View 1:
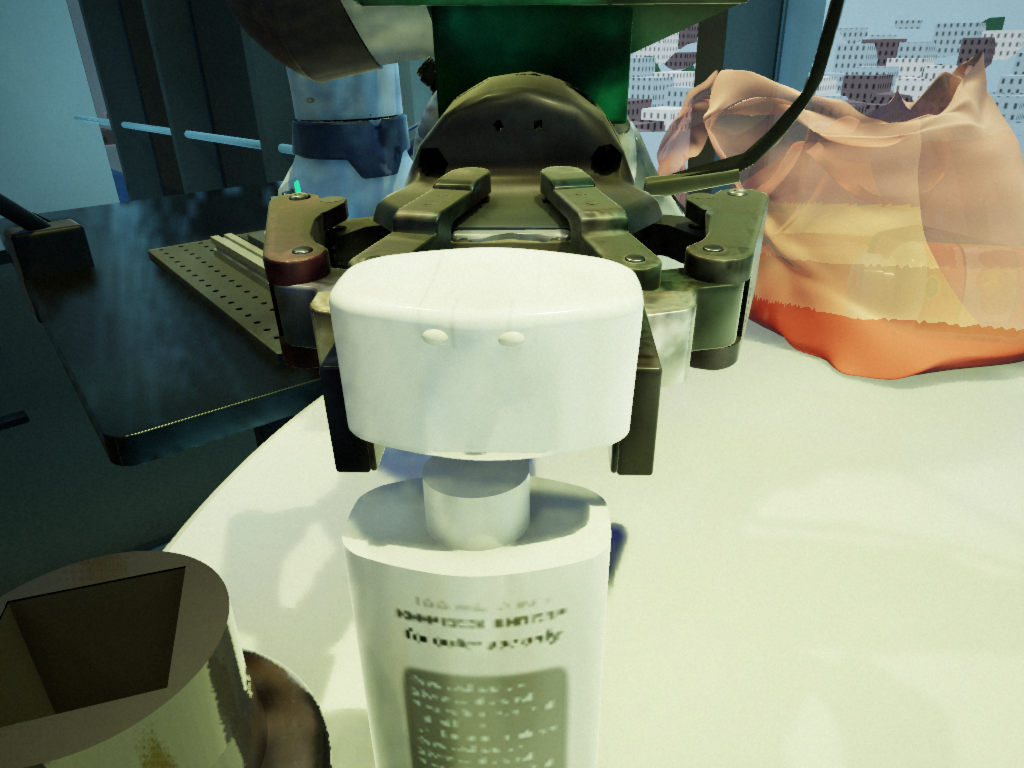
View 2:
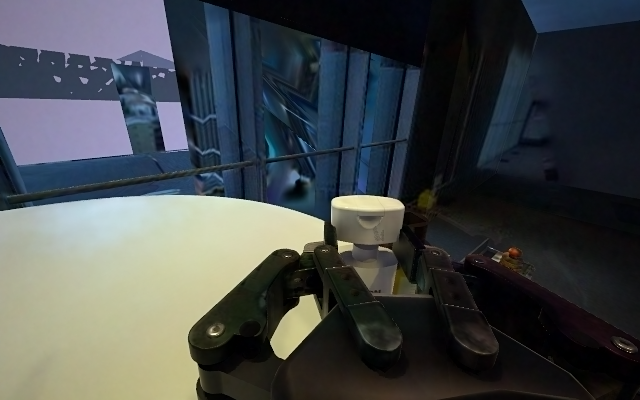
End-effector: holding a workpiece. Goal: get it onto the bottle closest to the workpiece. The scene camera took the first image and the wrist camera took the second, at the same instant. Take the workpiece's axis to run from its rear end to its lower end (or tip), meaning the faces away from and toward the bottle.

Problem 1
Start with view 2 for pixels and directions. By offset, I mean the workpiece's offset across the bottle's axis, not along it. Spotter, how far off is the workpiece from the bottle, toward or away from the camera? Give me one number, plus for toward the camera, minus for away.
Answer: +4 mm
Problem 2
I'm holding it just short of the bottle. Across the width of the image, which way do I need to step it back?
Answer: To the right.
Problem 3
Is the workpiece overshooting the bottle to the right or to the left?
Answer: left
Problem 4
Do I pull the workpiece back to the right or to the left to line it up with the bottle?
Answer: right
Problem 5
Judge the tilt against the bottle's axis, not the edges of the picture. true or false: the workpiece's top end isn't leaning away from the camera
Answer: false
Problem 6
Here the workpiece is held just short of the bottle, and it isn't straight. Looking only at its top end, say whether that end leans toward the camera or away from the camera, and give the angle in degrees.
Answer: Away from the camera, 2.9°
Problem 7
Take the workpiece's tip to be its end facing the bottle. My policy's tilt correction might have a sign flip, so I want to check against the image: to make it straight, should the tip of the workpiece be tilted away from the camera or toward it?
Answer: The tip should be tilted away from the camera.
